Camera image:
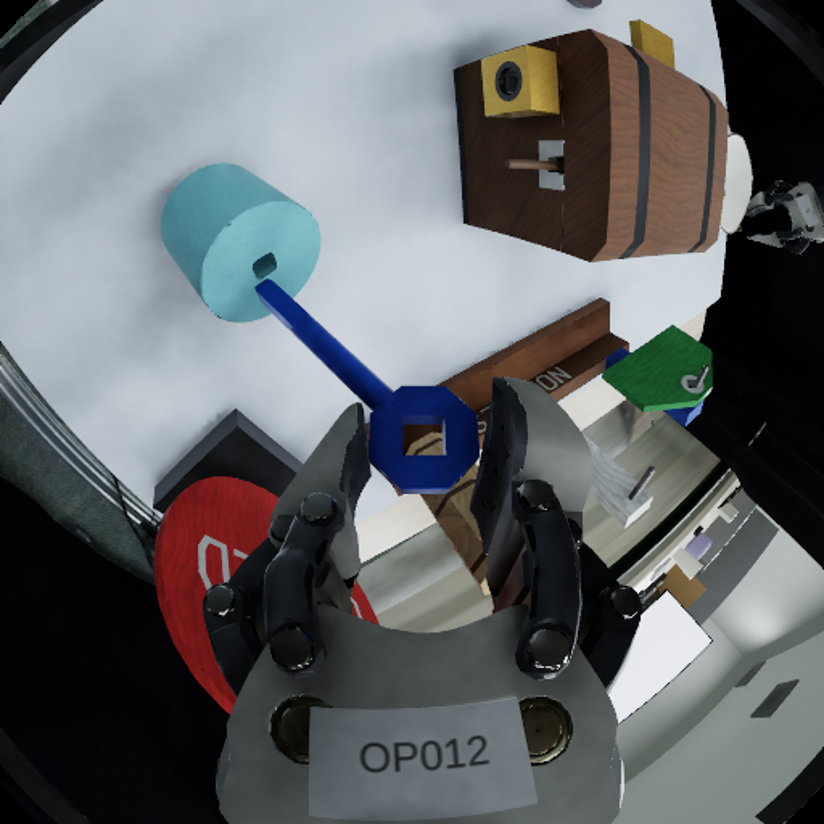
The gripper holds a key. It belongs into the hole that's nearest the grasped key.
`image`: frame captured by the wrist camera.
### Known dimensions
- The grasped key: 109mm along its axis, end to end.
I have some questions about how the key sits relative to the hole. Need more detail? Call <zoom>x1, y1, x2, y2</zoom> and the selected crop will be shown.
<zoom>180, 200, 350, 370</zoom>
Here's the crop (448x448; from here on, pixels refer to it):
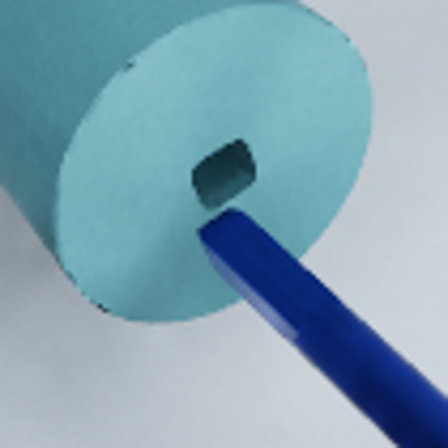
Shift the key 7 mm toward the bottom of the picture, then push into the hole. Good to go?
No. That move goes the wrong way. Move the key 7 mm toward the top of the picture. Then push it straight in.
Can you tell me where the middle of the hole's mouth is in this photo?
[224, 174]
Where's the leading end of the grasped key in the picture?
[217, 230]
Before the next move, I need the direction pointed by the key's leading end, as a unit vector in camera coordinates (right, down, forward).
[-0.71, -0.65, 0.26]
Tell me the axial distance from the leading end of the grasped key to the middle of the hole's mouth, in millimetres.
9 mm
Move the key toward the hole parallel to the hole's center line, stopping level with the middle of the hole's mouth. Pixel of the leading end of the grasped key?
[192, 204]
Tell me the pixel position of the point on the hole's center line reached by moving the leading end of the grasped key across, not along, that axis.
[250, 199]
